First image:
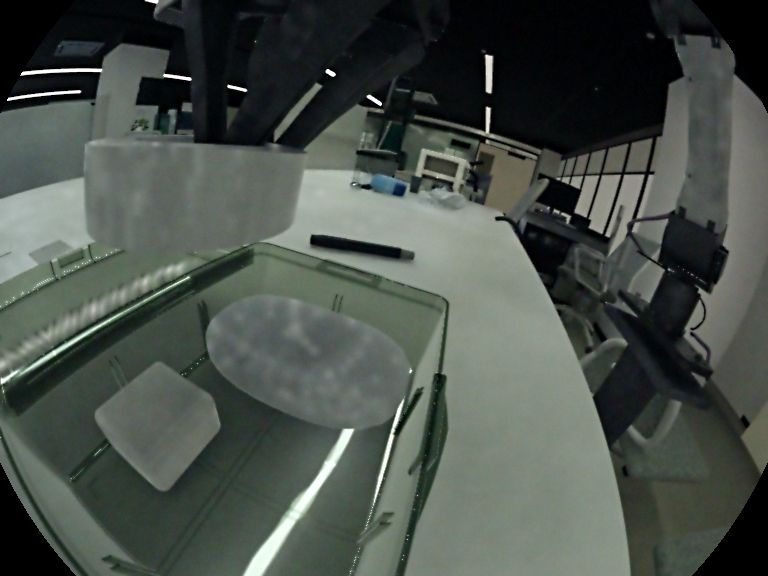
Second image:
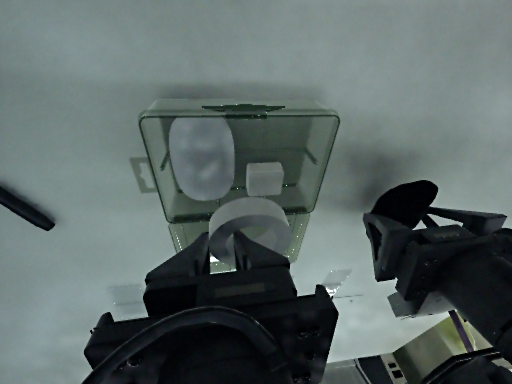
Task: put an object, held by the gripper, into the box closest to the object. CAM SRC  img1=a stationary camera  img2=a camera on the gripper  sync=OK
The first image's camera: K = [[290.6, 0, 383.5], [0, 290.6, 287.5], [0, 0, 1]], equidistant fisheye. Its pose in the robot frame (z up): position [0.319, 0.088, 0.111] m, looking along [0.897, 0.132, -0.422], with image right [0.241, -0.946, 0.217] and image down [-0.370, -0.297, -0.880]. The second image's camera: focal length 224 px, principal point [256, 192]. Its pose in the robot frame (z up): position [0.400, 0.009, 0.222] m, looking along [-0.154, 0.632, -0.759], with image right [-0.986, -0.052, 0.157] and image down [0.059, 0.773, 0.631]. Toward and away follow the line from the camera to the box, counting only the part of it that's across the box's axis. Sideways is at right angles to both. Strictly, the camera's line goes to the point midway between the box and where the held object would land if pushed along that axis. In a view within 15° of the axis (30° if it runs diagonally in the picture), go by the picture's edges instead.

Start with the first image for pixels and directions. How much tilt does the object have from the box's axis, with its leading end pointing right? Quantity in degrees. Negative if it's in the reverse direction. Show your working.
Leading end at [194, 209]
20 mm back along its center line: [201, 142]
If it were straight, that would be at [198, 142]
The difference has a component of 2.5 px right
At about 3.31 px/mm, that's 2.5 / 3.31 = 0.8 mm
Its tail end leans asin(0.8 / 20) = 2° that way, so its leading end points left
Answer: -2
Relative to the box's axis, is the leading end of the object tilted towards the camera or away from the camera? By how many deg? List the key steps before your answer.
If it were straight, the object would be seen about 77° from end-on
It's seen about 74° from end-on
Its tail end leans 77 - 74 = 3° towards the camera, so its leading end points away from the camera
Answer: Away, 3 degrees
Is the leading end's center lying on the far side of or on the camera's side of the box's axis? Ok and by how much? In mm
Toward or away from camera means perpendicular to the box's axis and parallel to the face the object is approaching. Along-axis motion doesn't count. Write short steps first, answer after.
The first image: leading end at [194, 209], box at [255, 346]
The second image: leading end at [248, 224], box at [244, 175]
Let g be the gap along the axis, d the offset away from the first image's camera, and s the offset to the right in the first image
s ≈ -18.4 mm
In the first image it looks 39.5 mm out along the axis: 0.77 g + 0.63 d + 0.08 s = 39.5
In the second image it looks -5.9 mm across the axis (right is positive): -0.84 d - 0.55 s = -5.9
Solving: g = 37.6 mm, d = 19.1 mm
Answer: Far side, 19.1 mm
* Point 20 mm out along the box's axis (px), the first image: [255, 289]
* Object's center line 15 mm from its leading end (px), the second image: [250, 237]
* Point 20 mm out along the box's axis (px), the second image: [247, 189]
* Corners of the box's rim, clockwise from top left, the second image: [138, 117], [340, 116], [312, 212], [168, 223]
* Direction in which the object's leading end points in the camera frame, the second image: [-0.16, -0.59, 0.79]
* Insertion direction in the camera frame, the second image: [-0.16, -0.63, 0.76]
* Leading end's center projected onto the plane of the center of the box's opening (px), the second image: [243, 197]
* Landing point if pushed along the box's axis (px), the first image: [199, 316]
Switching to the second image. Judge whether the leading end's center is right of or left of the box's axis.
Left
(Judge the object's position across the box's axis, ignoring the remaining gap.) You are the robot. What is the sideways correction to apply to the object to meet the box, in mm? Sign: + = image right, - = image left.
+5.4 mm
